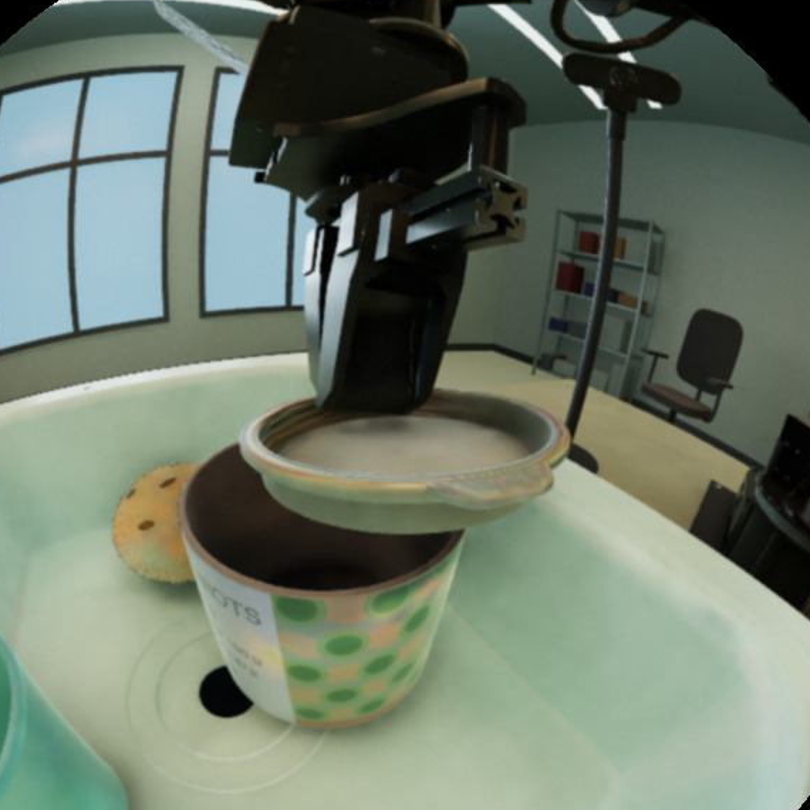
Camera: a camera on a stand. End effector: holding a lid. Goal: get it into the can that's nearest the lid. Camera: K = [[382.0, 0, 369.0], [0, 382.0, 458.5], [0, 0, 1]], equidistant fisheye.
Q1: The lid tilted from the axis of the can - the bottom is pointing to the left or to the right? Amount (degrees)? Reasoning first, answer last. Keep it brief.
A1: Bottom at (404, 458)
10 mm back along its center line: (404, 411)
If it were straight, that would be at (410, 413)
The difference has a component of 5.5 px to the left
At about 5.03 px/mm, that's 5.5 / 5.03 = 1.1 mm
Its rear end leans asin(1.1 / 10) = 6° that way, so its bottom points to the right
Answer: 6 deg right

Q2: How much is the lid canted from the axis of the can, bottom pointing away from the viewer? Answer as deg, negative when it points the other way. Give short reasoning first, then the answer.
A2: Bottom at (404, 458)
10 mm back along its center line: (404, 411)
If it were straight, that would be at (410, 413)
The difference has a component of 2.3 px away from the viewer
At about 1.89 px/mm, that's 2.3 / 1.89 = 1.2 mm
Its rear end leans asin(1.2 / 10) = 7° that way, so its bottom points toward the viewer
Answer: -7

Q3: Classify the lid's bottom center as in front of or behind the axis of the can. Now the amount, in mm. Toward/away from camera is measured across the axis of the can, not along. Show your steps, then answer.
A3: Bottom at (404, 458), can at (323, 485)
Gap along the axis ≈ 7.7 mm
Pushed straight in, it lands at (400, 489)
Its miss has a component of 2.1 px away from the viewer
Scale that way ≈ 2.52 px/mm
Offset = 2.1 / 2.52 = 0.8 mm
Answer: 0.8 mm behind
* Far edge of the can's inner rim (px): (337, 429)
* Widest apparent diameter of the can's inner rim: 275 px
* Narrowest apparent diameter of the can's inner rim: 161 px
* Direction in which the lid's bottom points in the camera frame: [0.04, 0.93, 0.36]
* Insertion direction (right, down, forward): [-0.07, 0.88, 0.48]
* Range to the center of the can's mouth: 8.3 cm
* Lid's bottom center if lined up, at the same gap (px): (324, 454)
